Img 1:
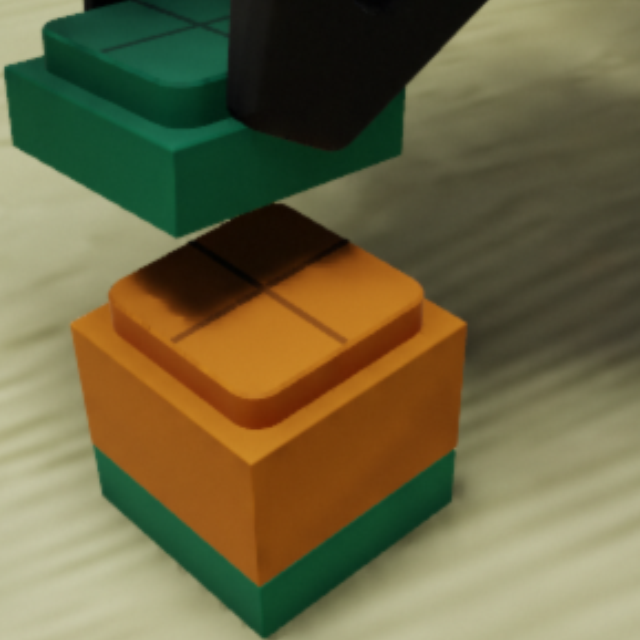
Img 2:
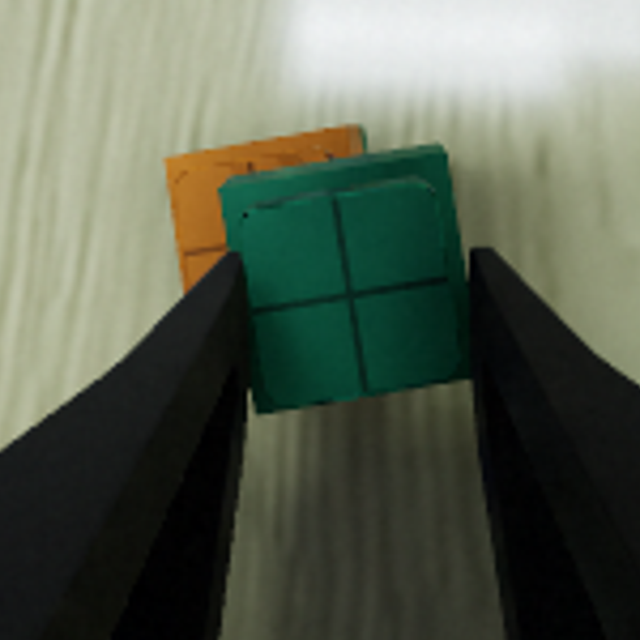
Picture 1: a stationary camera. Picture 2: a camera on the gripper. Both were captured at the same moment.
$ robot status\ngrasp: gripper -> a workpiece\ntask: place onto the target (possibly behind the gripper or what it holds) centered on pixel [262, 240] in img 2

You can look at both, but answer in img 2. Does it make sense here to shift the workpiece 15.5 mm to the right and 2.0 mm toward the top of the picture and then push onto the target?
Not yet. That move goes the wrong way. Tilt the workpiece's back end 6 degrees to the left and 6 degrees toward the top of the picture, pivoting on its leading end. Move the workpiece 15.5 mm to the left and 2.0 mm toward the top of the picture. Then push it straight on.

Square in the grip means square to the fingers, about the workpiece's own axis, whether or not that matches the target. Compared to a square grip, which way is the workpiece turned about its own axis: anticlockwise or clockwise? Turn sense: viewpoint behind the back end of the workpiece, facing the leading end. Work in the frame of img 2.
Anticlockwise
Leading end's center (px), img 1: (204, 150)
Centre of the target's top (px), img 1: (263, 288)
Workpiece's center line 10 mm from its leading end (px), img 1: (201, 64)
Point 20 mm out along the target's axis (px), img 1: (255, 128)
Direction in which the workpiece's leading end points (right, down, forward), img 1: [0.02, 0.83, 0.56]
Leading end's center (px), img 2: (351, 264)
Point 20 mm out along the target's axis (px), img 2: (229, 261)
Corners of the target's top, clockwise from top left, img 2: (169, 171), (330, 143), (358, 312), (193, 339)
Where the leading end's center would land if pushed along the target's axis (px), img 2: (358, 255)
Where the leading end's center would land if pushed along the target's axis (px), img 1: (209, 216)

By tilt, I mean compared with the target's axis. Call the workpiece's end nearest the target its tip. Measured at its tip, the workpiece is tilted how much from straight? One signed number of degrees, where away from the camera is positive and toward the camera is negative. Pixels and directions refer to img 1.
-8°

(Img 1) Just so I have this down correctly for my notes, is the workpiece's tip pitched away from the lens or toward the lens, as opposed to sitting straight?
Toward
